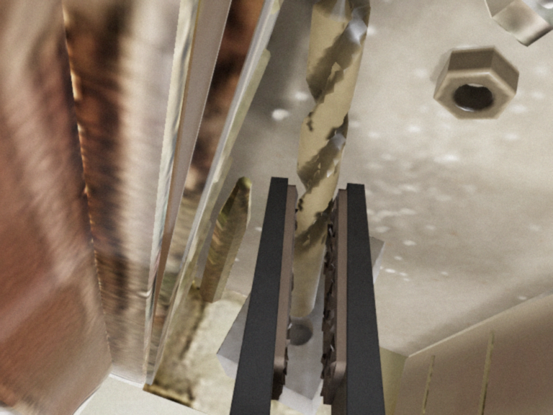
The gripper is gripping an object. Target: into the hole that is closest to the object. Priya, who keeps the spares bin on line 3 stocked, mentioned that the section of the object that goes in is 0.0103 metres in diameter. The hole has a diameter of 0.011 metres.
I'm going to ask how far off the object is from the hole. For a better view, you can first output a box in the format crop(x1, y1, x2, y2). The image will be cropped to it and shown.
crop(210, 220, 350, 360)
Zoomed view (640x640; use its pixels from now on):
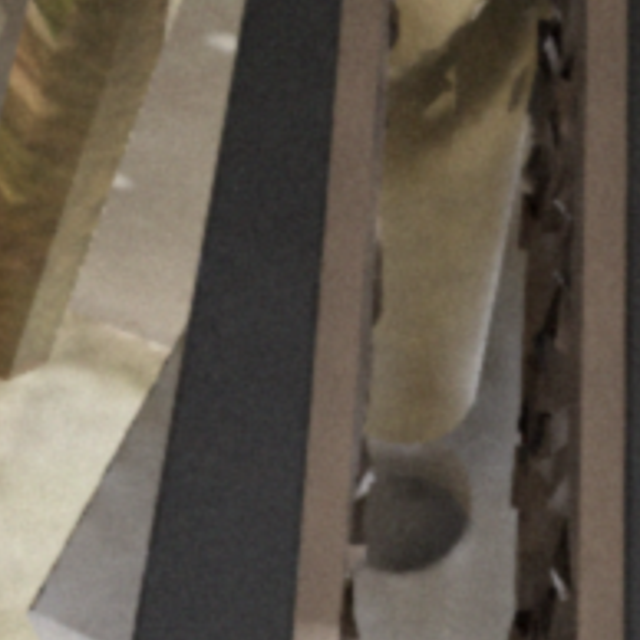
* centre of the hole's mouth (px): (396, 499)
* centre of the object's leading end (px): (404, 384)
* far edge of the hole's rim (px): (390, 426)
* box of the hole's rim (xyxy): [321, 427, 472, 572]
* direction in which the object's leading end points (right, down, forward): [-0.04, 0.59, 0.81]
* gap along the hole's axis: 5 mm
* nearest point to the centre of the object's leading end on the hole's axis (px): (394, 475)
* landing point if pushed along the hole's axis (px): (406, 410)
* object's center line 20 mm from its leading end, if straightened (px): (395, 276)
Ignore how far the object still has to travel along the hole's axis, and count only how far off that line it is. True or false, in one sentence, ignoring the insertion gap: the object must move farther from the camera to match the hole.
False, it must not move farther from the camera.
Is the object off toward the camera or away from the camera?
away from the camera
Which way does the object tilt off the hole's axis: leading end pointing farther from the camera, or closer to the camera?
closer
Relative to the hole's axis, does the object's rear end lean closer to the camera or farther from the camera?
farther
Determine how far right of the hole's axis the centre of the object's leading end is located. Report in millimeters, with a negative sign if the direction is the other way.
1
